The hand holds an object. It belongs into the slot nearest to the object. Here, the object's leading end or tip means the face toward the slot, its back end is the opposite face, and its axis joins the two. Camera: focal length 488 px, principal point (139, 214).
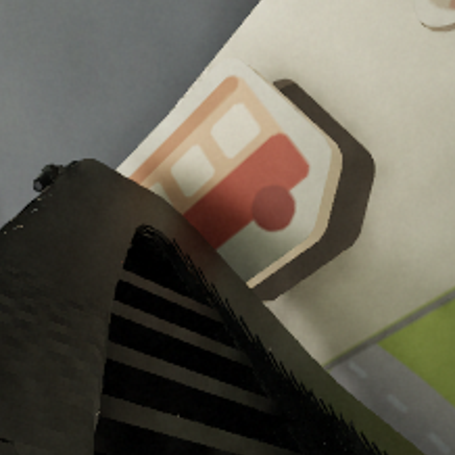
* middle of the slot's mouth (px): (198, 254)
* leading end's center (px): (152, 253)
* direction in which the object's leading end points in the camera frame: [0.64, 0.07, 0.76]

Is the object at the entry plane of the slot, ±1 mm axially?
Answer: no
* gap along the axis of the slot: 10.5 mm
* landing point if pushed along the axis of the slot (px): (196, 253)

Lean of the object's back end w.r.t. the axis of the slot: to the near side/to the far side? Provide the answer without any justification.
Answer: near side

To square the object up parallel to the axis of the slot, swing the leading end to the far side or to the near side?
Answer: near side

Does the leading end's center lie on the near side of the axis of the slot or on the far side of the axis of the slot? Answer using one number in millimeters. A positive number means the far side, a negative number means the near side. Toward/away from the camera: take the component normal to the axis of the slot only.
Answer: 0.5

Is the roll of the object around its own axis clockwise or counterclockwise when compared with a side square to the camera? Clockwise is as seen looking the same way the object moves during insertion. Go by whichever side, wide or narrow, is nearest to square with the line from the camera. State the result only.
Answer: counterclockwise
